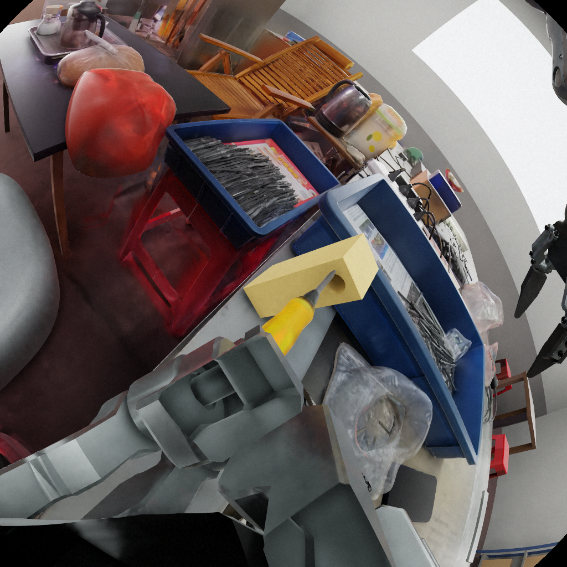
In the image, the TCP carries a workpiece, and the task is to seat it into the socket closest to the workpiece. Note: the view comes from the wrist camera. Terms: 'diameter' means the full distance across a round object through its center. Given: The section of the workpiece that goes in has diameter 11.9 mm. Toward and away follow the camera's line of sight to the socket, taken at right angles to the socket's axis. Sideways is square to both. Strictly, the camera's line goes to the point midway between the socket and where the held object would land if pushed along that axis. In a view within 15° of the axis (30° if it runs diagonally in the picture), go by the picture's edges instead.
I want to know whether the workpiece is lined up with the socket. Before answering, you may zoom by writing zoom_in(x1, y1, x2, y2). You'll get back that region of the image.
zoom_in(280, 230, 380, 330)
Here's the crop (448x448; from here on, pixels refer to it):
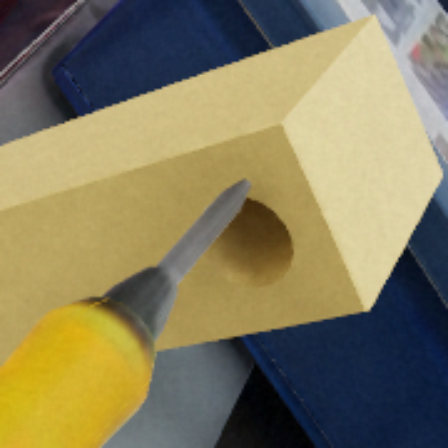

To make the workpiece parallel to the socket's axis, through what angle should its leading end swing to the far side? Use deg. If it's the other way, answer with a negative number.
0.7

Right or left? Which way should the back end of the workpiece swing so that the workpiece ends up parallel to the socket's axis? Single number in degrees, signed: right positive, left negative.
0.1

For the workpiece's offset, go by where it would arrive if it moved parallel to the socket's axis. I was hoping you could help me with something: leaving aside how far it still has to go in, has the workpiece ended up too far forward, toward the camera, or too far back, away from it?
forward

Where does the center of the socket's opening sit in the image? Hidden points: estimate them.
x=244, y=242

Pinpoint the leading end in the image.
x=245, y=184

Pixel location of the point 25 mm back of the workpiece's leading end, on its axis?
x=163, y=279

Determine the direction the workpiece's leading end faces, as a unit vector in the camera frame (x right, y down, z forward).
[0.53, -0.48, 0.70]

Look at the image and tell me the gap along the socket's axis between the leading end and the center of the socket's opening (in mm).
3.4

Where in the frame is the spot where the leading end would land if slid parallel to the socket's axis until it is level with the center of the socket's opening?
x=254, y=172
